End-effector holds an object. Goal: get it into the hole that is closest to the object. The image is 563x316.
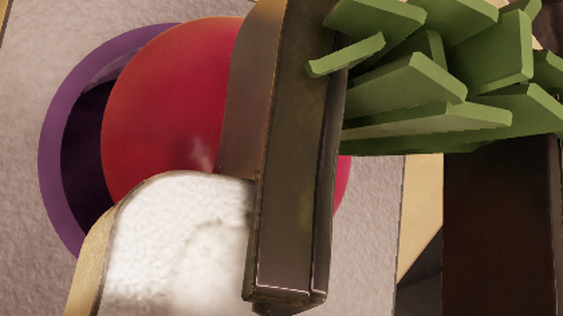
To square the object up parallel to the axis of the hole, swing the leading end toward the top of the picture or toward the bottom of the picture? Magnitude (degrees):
0 degrees

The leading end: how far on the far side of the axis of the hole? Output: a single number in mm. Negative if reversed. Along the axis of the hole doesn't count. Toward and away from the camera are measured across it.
+3

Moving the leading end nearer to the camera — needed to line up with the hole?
yes

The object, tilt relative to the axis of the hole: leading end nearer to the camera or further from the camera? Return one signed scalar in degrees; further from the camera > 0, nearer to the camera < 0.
0

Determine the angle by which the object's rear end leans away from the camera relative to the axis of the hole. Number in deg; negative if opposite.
0

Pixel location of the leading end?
(235, 142)

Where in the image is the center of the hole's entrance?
(190, 156)

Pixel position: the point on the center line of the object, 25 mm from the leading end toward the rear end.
(291, 122)

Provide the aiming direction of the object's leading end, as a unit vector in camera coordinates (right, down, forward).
[-0.50, 0.21, 0.84]

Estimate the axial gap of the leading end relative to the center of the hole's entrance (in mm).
18 mm
